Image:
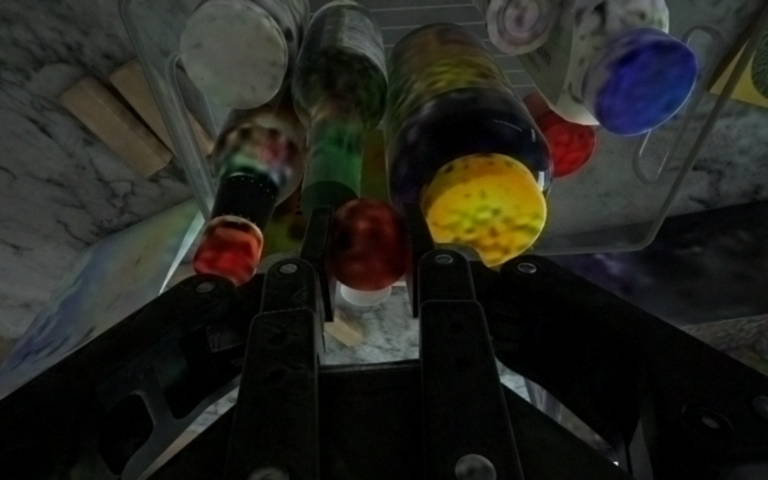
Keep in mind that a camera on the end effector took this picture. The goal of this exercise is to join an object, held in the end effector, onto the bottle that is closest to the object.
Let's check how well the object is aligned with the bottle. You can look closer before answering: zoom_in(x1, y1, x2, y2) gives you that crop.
zoom_in(260, 120, 490, 350)
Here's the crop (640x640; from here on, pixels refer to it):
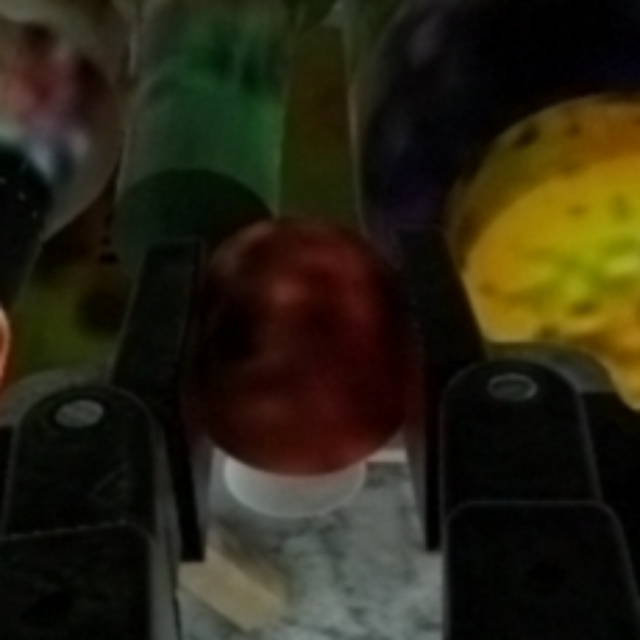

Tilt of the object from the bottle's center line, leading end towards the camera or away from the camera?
Away

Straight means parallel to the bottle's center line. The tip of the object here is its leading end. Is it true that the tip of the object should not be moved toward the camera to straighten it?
No

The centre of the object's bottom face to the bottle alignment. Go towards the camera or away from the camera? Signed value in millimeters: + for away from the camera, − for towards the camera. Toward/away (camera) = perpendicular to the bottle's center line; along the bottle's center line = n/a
-1.5

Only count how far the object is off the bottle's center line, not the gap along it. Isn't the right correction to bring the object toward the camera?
Yes

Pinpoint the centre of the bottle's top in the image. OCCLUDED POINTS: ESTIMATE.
[195, 238]

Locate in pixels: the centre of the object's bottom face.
[297, 302]

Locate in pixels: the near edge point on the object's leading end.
[304, 214]

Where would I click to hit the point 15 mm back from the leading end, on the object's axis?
[300, 380]

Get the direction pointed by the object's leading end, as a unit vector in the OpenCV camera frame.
[-0.05, -0.60, 0.80]

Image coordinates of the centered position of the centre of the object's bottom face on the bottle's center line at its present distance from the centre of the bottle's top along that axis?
[190, 288]

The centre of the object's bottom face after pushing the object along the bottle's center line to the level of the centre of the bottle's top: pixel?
[297, 252]
